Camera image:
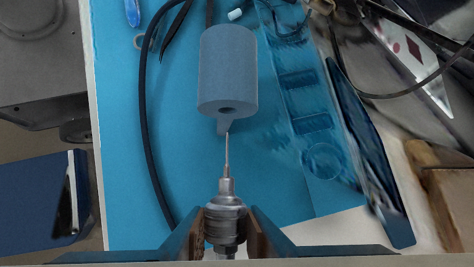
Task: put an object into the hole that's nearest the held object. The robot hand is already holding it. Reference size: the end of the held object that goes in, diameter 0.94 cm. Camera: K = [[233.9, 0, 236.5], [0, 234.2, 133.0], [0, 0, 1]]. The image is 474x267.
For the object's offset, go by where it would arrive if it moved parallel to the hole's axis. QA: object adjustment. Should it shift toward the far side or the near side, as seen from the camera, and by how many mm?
Far side, 3.2 mm
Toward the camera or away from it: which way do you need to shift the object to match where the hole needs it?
Away
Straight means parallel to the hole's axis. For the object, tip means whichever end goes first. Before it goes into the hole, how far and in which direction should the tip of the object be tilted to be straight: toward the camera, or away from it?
8° away from the camera
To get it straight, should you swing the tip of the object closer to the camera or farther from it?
farther
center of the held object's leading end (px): (227, 131)
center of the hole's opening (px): (227, 110)
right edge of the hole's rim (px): (237, 110)
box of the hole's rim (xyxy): [217, 107, 237, 113]
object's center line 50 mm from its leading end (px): (225, 218)
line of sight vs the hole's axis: 71°
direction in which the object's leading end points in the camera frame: [0.01, -1.00, 0.09]
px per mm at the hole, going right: 1.6
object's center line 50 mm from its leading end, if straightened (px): (226, 220)
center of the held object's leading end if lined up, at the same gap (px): (227, 133)
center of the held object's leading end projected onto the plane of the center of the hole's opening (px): (227, 108)
